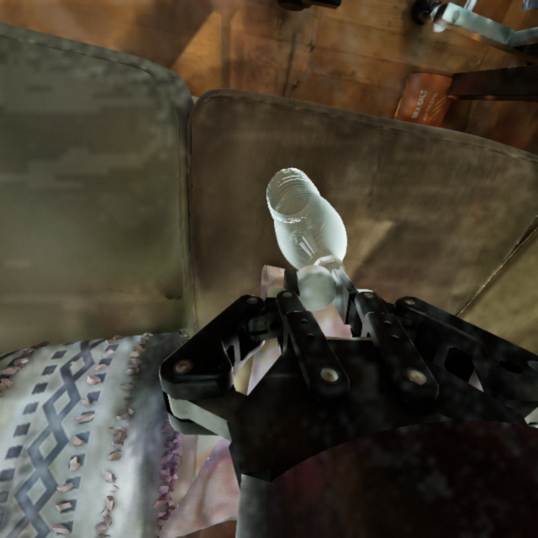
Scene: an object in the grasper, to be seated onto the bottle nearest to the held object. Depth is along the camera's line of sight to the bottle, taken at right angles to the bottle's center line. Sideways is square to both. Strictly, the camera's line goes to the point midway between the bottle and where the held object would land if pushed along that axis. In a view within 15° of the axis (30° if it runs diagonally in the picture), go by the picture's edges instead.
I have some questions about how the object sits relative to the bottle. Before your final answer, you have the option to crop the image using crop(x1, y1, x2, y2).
crop(260, 220, 380, 340)
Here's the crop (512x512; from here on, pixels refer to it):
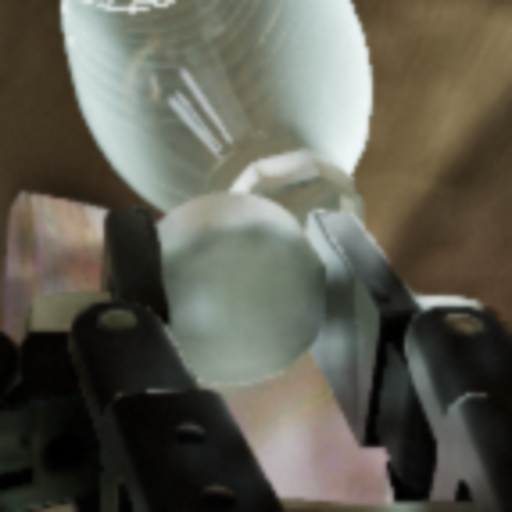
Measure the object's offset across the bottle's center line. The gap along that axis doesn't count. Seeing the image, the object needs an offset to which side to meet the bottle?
The right
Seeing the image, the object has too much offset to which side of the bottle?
The left
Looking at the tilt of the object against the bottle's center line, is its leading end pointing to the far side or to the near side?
far side
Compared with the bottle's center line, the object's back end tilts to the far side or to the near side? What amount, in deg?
15° to the near side
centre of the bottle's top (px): [299, 235]
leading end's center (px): [223, 274]
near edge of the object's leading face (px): [190, 199]
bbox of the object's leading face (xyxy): [134, 190, 312, 352]
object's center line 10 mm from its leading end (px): [234, 302]
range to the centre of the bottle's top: 18.1 cm
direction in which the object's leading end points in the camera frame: [0.00, -0.38, 0.93]
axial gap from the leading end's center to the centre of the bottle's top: 0.009 m
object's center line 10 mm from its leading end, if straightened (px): [238, 314]
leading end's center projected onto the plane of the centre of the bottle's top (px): [212, 241]
